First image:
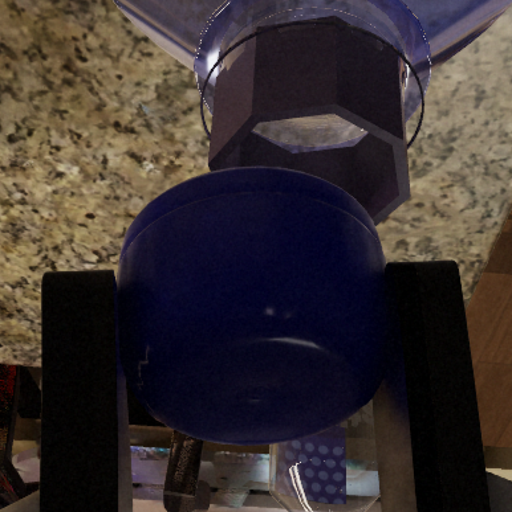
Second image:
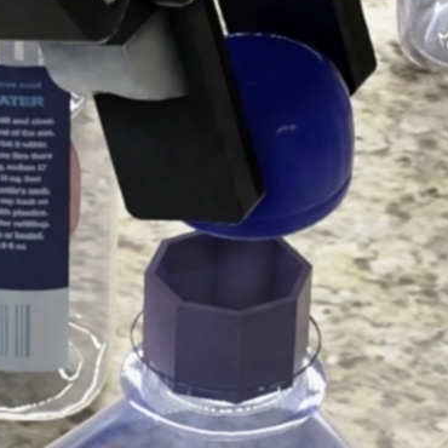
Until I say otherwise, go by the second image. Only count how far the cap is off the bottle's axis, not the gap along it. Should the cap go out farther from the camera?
No

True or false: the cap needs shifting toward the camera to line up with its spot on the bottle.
True

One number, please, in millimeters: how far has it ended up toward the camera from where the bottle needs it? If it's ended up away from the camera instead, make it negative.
-7 mm

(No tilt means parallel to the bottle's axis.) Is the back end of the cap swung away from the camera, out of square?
No

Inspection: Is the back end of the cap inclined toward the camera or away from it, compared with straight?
The back end is inclined 5° toward the camera.

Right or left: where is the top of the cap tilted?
left

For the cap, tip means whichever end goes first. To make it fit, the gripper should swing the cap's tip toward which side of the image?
Left

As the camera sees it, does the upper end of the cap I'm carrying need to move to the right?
Yes

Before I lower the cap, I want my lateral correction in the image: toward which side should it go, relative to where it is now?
The left.
